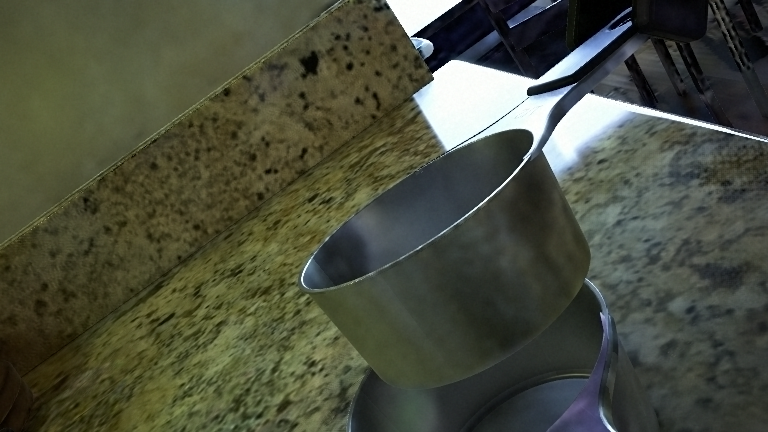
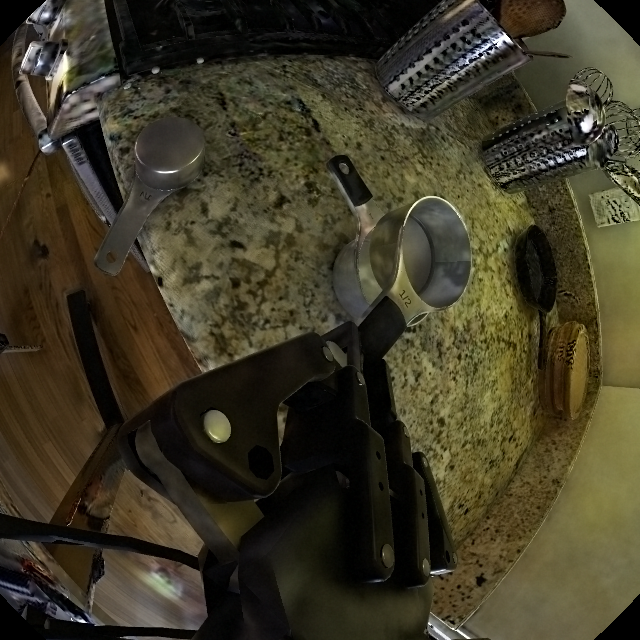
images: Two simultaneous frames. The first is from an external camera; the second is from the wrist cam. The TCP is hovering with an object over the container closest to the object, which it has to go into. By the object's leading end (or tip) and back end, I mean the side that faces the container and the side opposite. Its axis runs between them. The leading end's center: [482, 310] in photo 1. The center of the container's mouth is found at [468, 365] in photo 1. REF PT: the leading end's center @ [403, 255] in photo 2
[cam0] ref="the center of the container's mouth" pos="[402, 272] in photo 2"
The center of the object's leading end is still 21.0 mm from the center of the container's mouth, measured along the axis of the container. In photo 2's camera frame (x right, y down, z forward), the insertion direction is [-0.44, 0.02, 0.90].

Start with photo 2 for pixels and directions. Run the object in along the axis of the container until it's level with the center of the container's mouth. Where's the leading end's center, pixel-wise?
[385, 261]
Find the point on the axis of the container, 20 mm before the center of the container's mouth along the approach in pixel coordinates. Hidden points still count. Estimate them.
[420, 268]
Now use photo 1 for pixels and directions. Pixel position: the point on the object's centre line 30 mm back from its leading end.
[423, 219]
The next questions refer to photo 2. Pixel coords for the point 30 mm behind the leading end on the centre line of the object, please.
[436, 253]
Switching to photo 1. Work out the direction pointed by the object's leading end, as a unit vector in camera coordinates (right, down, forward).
[0.54, 0.81, 0.23]
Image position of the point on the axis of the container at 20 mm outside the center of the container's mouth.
[433, 317]
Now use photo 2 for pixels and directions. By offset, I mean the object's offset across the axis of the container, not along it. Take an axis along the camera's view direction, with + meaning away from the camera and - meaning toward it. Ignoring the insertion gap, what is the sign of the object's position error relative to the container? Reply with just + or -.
-
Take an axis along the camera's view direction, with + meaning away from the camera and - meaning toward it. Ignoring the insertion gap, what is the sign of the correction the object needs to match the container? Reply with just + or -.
+
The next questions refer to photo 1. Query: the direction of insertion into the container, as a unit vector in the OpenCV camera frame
[0.54, 0.76, 0.36]
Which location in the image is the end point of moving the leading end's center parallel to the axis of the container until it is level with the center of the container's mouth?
[520, 364]
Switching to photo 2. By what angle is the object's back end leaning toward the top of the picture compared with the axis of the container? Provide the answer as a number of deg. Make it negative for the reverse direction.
-8.0
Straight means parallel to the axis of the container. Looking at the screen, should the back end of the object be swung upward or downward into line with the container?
upward
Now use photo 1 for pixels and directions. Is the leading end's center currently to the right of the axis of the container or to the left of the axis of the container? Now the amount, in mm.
right, 12 mm
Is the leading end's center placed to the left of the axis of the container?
no
